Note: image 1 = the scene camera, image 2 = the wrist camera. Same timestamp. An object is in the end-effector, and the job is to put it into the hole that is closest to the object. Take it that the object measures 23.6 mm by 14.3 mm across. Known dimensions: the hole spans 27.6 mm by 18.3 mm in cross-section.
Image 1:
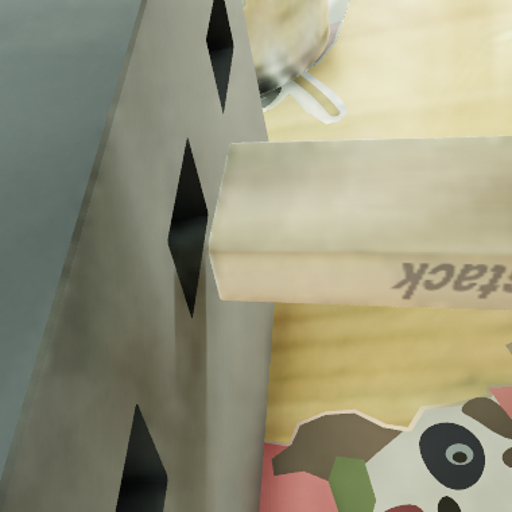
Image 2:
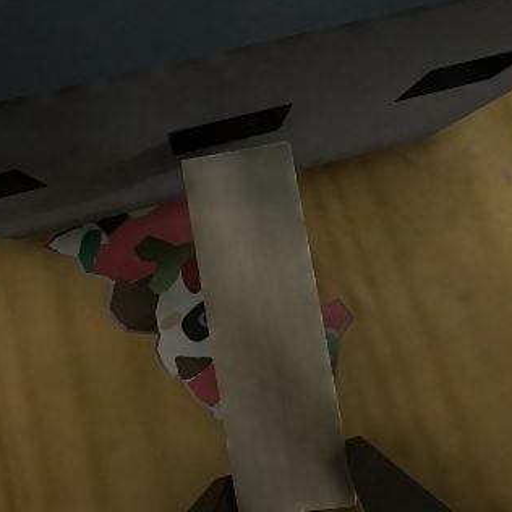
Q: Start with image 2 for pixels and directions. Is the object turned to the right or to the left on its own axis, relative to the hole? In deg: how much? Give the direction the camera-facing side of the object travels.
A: left, 8°
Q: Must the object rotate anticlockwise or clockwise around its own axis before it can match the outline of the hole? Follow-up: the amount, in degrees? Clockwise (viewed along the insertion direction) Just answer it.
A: clockwise, 8°
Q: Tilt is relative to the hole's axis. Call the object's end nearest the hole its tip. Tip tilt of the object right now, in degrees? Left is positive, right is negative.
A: -5°
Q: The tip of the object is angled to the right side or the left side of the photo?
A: It is angled to the right side.
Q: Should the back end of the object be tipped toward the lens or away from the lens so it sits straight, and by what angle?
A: Toward the lens, 3°
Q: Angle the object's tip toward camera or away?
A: away
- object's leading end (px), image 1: (224, 221)
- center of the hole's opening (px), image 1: (189, 226)
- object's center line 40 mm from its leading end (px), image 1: (480, 222)
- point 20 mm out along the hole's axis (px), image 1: (308, 214)
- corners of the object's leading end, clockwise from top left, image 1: (229, 141), (240, 197), (219, 301), (206, 248)
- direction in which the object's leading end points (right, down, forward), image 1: [-0.93, -0.05, 0.36]
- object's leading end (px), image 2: (235, 155)
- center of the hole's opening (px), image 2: (228, 131)
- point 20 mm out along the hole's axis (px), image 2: (251, 213)
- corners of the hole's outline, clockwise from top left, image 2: (167, 133), (293, 102), (278, 130), (173, 155)
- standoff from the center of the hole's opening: 6.1 mm
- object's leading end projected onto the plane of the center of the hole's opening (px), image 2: (228, 131)
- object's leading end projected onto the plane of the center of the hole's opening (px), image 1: (189, 224)
